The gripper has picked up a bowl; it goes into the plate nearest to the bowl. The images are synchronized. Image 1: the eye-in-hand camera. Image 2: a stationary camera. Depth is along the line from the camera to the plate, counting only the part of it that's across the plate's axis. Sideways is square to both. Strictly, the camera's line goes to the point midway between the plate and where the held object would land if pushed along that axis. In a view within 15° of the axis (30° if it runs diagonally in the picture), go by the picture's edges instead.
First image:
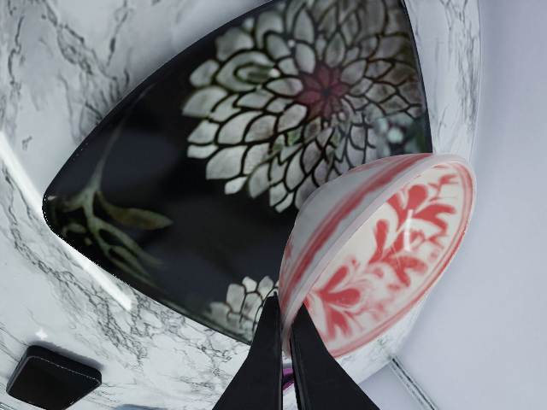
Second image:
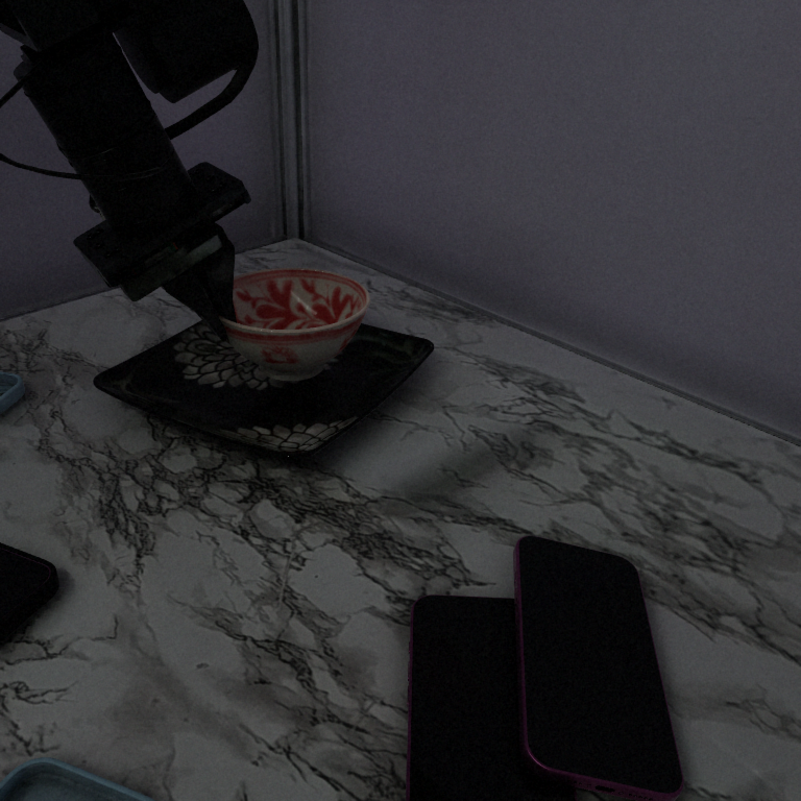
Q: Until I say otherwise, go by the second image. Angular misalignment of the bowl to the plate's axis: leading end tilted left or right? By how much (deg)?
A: 0.1° left
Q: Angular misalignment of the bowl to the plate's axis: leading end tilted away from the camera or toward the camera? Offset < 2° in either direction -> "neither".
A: neither
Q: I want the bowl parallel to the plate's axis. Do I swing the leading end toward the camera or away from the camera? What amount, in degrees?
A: 1.0° away
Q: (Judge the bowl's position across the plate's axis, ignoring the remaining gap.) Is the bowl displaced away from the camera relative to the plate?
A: No
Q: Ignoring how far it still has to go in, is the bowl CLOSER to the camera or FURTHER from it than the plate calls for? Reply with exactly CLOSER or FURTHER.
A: CLOSER
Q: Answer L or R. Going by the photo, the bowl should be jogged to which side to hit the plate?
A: L
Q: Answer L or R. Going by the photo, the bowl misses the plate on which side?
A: R
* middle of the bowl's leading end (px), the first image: (331, 217)
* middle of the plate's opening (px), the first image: (315, 207)
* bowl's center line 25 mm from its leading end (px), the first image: (358, 241)
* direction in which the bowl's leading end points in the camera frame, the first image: [-0.42, -0.48, 0.77]
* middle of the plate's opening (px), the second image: (272, 364)
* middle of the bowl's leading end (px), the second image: (292, 366)
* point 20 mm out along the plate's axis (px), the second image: (271, 341)
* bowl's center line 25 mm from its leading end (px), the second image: (291, 336)
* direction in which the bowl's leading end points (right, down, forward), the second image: [-0.03, 0.86, 0.50]
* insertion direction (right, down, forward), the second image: [-0.03, 0.86, 0.52]
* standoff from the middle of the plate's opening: 0.5 mm
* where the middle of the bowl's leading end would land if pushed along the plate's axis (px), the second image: (292, 366)
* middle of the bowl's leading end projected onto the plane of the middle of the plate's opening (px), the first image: (330, 216)
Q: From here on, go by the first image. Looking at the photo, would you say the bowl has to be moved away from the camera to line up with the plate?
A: No
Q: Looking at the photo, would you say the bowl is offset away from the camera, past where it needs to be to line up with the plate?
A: Yes
